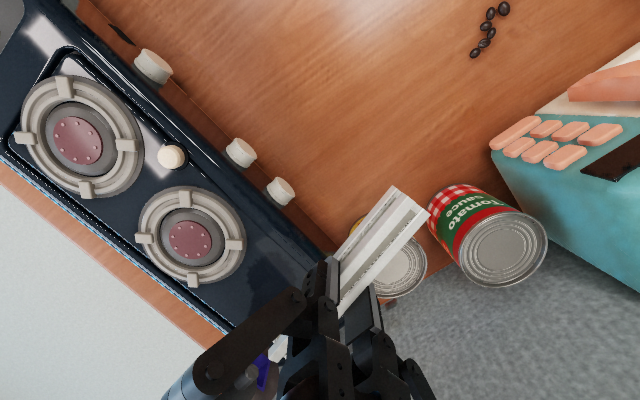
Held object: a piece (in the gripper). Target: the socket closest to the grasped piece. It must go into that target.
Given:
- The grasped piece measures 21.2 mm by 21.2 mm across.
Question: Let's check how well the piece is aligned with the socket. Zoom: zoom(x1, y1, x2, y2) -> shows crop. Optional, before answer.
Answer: zoom(210, 290, 320, 400)
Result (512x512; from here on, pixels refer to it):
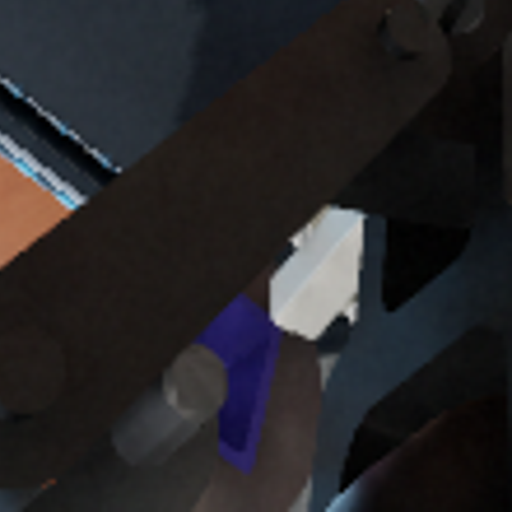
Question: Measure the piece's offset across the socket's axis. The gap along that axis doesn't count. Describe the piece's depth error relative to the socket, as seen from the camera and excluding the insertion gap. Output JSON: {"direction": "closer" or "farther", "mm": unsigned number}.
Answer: {"direction": "closer", "mm": 8}
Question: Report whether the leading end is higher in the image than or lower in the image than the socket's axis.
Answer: lower
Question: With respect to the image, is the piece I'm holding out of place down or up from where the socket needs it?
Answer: down
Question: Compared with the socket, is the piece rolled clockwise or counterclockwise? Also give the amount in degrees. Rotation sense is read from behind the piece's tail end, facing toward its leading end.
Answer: counterclockwise, 11°
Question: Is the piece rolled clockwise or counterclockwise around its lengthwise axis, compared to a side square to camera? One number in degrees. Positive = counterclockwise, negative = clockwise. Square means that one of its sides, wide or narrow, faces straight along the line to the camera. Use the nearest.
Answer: 35
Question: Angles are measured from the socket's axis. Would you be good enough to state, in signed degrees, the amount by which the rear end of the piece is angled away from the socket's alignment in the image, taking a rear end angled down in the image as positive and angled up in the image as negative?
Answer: -11°
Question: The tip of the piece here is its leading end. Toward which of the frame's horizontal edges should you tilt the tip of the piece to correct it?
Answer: Toward the top edge
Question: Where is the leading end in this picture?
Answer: [330, 283]
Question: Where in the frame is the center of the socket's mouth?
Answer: [207, 350]
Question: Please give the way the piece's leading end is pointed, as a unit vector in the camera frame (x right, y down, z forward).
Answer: [-0.61, 0.77, 0.17]
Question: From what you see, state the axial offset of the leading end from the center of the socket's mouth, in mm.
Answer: 32 mm
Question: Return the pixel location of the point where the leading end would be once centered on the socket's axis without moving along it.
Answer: [349, 244]
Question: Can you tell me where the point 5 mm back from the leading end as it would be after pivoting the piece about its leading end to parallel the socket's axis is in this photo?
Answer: [354, 265]
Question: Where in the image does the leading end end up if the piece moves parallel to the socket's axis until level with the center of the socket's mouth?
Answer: [183, 393]
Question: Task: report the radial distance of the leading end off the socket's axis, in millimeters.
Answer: 9 mm
